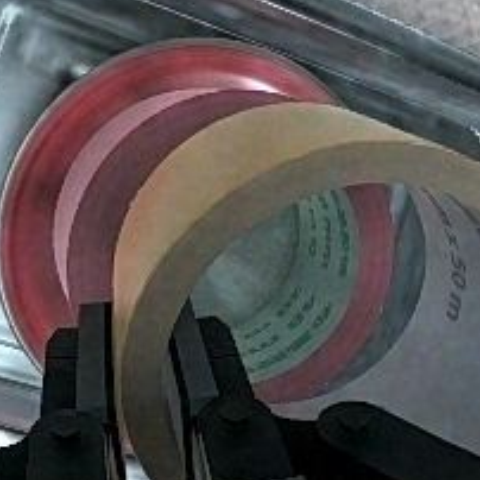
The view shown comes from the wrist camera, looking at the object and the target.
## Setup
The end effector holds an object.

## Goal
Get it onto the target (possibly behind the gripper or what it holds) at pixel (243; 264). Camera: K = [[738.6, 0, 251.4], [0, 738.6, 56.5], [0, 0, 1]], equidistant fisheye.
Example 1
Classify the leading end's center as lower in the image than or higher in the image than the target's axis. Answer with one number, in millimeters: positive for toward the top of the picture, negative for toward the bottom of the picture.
1.9
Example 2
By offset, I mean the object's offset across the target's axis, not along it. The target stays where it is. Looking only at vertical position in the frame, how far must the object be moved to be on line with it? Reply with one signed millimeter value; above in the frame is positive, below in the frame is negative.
-1.9 mm
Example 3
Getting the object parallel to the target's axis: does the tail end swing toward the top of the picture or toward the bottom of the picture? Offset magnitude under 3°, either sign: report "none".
up
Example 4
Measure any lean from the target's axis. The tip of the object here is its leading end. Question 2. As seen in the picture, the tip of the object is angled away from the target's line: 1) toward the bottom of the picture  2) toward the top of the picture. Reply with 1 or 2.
2
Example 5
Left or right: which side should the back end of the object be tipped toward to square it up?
Right
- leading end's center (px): (291, 276)
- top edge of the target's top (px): (243, 88)
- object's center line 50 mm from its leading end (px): (353, 360)
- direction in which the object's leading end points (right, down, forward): [-0.19, -0.06, 0.98]
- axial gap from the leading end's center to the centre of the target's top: 25.7 mm
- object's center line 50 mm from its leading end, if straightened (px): (388, 332)
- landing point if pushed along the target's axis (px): (256, 256)
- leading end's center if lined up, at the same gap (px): (276, 285)
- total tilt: 10°
